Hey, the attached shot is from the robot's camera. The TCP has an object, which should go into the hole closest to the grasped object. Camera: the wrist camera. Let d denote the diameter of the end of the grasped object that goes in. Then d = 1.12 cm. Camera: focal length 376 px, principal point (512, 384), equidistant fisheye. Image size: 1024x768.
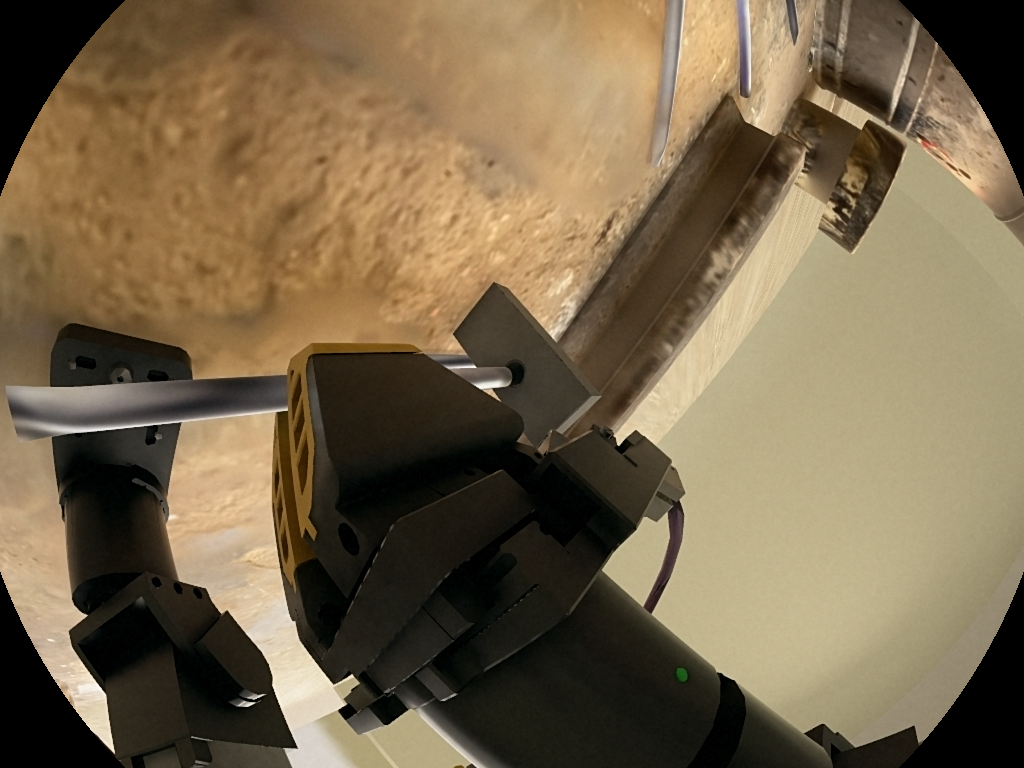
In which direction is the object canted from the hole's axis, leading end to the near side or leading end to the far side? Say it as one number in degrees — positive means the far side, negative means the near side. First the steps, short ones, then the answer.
If it were straight, the object would be seen about 35° from end-on
It's seen about 33° from end-on
Its back end leans 35 - 33 = 2° to the near side, so its leading end points to the far side
Answer: +2

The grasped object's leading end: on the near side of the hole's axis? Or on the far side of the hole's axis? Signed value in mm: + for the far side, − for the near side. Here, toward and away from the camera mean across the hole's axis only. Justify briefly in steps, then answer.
Leading end at (503, 376), hole at (514, 373)
Gap along the axis ≈ 10.4 mm
Pushed straight in, it lands at (513, 377)
Its miss has a component of 0.3 px to the far side
Scale that way ≈ 1.42 px/mm
Offset = 0.3 / 1.42 = 0.2 mm
Answer: +0.2
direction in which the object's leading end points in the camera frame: [0.52, -0.05, 0.85]
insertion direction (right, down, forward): [0.55, 0.03, 0.83]
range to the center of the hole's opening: 22.1 cm
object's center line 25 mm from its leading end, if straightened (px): (475, 374)
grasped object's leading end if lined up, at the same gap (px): (504, 372)
